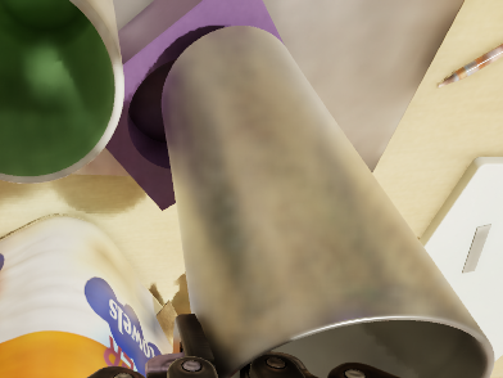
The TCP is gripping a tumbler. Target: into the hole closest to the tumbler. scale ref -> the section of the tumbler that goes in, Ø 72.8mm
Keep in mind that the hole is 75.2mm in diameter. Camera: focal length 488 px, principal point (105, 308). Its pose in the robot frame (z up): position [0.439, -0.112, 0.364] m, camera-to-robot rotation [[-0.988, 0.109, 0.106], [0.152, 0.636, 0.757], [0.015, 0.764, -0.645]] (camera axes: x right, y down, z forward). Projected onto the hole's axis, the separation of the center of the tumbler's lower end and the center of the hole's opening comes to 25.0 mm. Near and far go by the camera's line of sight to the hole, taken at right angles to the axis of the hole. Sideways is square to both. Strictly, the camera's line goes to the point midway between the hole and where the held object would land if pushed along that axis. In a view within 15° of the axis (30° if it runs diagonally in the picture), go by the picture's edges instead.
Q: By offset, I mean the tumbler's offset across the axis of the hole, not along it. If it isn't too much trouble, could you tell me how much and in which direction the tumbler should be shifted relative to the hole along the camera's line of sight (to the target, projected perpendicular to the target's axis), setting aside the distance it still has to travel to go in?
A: 18.7 mm away from the camera
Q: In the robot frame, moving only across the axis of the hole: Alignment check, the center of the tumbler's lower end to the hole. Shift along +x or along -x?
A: +x
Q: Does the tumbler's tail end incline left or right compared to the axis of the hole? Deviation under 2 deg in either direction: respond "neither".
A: neither
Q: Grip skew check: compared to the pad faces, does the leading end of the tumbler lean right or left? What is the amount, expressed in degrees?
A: 2 deg left
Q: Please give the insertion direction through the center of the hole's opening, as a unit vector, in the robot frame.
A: [0.00, 0.00, -1.00]
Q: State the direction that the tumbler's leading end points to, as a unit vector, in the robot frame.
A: [0.00, 0.01, -1.00]
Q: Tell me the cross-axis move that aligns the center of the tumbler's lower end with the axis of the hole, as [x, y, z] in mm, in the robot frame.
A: [18.9, 24.5, 0.0]
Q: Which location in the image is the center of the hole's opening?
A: (187, 118)
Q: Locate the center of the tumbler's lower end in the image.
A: (226, 95)
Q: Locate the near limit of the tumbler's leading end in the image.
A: (209, 31)
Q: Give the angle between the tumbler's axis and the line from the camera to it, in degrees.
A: 29
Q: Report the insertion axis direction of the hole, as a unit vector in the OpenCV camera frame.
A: [-0.02, -0.76, 0.64]
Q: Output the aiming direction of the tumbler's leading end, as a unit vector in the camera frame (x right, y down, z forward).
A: [-0.02, -0.76, 0.65]
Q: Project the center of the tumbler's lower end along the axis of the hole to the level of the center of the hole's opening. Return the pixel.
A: (218, 74)
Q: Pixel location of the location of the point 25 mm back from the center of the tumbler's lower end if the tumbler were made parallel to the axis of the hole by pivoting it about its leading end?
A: (234, 118)
